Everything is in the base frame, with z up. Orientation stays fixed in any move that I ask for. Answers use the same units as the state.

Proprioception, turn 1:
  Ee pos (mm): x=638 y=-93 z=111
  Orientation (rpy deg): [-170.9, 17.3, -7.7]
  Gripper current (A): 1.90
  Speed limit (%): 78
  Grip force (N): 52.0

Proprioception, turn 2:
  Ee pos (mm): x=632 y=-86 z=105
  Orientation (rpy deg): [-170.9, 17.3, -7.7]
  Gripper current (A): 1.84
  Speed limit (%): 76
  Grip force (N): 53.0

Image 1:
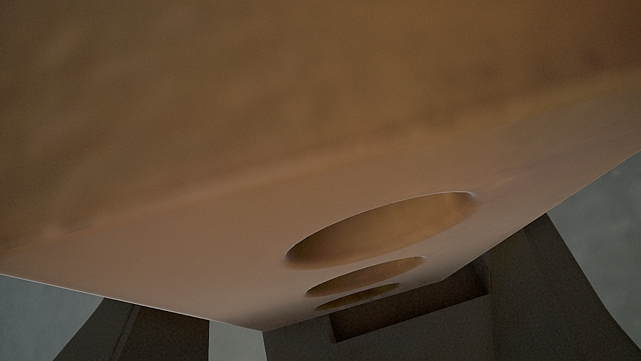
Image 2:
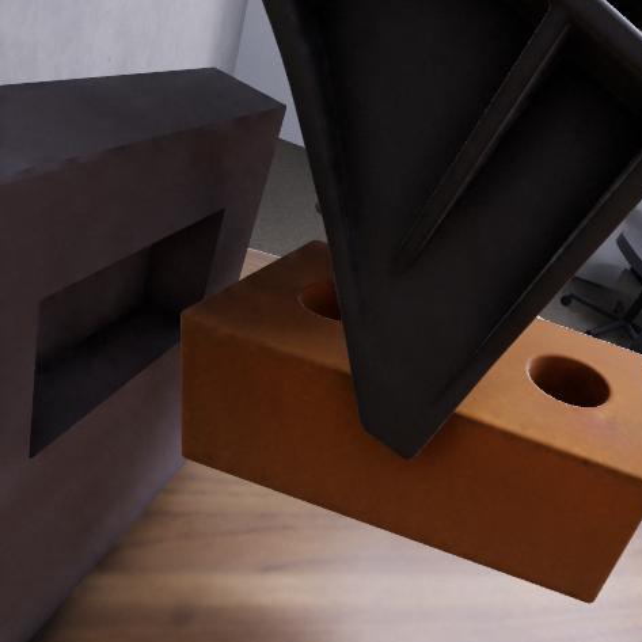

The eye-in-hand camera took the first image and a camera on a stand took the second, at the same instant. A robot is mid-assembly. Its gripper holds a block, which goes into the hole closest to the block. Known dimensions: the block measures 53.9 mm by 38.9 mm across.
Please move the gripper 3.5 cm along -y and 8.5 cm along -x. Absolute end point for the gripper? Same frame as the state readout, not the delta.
x=547 y=-121 z=105
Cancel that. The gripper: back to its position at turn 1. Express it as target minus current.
x=6 y=-7 z=6
